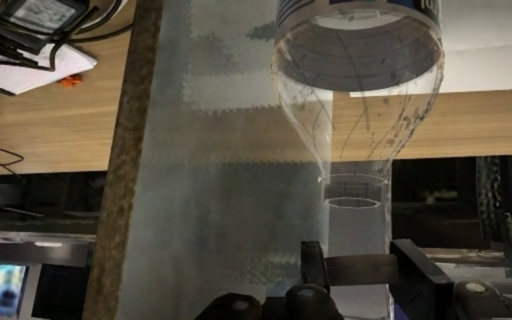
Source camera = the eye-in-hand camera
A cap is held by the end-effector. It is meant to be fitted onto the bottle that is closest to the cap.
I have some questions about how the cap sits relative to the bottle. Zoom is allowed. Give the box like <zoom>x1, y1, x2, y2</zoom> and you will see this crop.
<zoom>290, 160, 450, 320</zoom>
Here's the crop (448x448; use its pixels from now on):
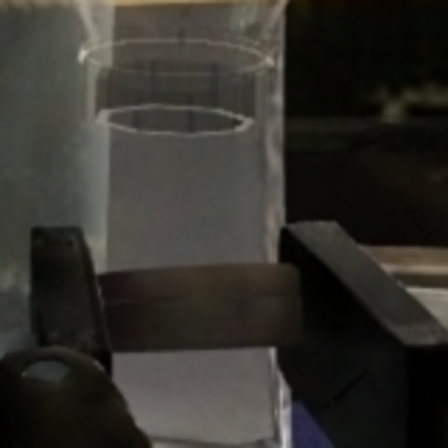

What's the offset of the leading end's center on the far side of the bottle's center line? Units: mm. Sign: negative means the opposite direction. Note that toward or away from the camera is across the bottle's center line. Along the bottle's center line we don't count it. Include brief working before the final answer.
Leading end at (190, 271), bottle at (173, 121)
Gap along the axis ≈ 19.1 mm
Pushed straight on, it lands at (192, 124)
Its miss has a component of 2.4 px to the far side
Scale that way ≈ 1.43 px/mm
Offset = 2.4 / 1.43 = 1.7 mm
So: 1.7

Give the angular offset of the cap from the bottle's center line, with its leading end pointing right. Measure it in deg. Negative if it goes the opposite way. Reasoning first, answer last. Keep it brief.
Leading end at (190, 271)
10 mm back along its center line: (198, 352)
If it were straight, that would be at (189, 352)
The difference has a component of 9.3 px right
At about 8.17 px/mm, that's 9.3 / 8.17 = 1.1 mm
Its back end leans asin(1.1 / 10) = 6° that way, so its leading end points left
So: -6

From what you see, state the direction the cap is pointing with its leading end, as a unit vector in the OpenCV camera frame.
[-0.04, -0.96, 0.27]

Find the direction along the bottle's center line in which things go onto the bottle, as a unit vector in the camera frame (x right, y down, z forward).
[0.08, -0.96, 0.27]
